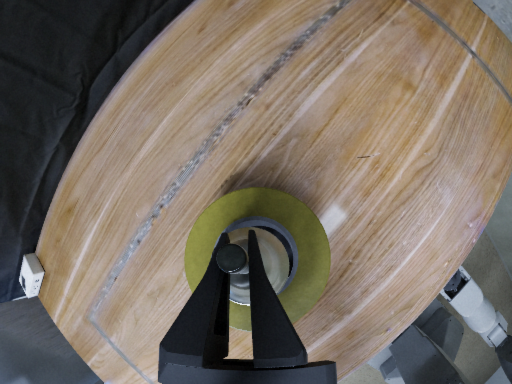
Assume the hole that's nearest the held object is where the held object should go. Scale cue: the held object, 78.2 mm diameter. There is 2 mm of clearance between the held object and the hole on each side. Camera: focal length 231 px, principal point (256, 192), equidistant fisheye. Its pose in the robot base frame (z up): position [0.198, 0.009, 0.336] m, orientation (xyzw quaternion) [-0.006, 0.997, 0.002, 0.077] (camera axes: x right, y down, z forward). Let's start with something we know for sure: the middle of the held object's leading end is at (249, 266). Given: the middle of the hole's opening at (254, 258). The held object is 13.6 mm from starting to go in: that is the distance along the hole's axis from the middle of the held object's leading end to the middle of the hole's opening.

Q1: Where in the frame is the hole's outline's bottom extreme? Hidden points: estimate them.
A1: (254, 297)
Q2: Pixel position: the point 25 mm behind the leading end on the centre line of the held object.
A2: (247, 265)
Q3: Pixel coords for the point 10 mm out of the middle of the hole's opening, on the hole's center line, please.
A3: (252, 257)
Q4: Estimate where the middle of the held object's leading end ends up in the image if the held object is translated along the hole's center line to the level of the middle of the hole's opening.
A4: (251, 266)
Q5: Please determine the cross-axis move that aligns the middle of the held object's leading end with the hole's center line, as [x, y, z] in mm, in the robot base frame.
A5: [-2.5, -8.2, -3.0]
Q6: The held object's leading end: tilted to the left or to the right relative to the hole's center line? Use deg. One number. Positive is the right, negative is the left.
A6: -5
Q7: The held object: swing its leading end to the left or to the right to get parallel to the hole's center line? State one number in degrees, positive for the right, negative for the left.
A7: 5
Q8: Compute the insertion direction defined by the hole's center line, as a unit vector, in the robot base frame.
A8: [0.00, 0.34, -0.94]
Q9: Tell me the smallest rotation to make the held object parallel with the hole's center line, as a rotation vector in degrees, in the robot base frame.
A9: [0, 5, 2]
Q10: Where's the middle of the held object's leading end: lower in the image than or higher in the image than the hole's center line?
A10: Lower
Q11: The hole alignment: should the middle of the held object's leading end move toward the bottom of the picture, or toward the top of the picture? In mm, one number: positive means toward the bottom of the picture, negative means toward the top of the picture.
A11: -8.6
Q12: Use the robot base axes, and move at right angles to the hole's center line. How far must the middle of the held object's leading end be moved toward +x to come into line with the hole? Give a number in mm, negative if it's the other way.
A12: -2.5
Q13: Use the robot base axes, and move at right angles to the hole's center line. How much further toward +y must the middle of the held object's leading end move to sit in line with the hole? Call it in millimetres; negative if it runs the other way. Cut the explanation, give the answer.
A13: -8.2
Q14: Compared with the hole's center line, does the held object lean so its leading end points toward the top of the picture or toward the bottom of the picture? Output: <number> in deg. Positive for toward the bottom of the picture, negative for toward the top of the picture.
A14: 0
